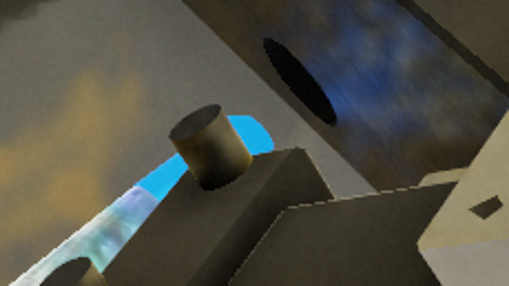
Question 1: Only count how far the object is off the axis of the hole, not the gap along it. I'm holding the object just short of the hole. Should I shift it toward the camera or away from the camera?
I should shift it toward the camera.
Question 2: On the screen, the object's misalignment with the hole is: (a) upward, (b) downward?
(b) downward
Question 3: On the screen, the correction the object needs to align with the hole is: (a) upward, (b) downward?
(a) upward
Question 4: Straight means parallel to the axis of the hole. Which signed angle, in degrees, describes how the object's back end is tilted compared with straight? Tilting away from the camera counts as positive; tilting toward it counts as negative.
-8°
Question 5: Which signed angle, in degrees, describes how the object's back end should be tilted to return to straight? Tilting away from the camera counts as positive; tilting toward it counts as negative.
+8°
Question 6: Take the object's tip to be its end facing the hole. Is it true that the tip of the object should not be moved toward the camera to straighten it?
No
